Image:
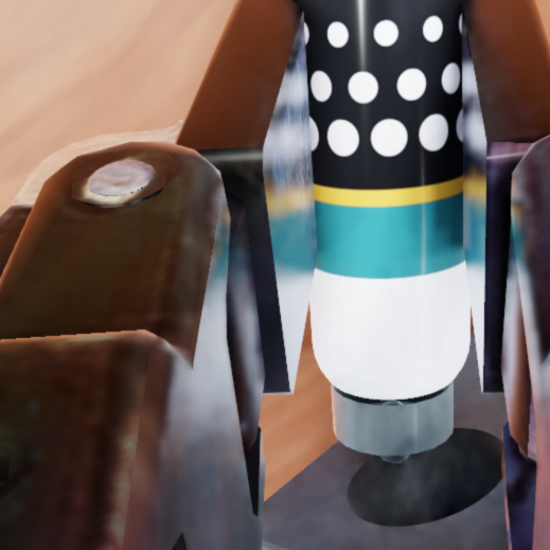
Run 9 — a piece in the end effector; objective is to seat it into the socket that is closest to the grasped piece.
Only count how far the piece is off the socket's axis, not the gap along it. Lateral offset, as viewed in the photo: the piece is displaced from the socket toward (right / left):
Left
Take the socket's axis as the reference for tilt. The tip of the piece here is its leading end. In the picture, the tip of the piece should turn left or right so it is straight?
right
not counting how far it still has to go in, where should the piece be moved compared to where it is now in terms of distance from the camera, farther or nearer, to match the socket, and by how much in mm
nearer, 3 mm
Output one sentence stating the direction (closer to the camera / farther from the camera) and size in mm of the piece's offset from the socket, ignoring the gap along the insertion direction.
The piece is 3 mm farther from the camera.
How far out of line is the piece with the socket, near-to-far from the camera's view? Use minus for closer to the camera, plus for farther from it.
+3 mm
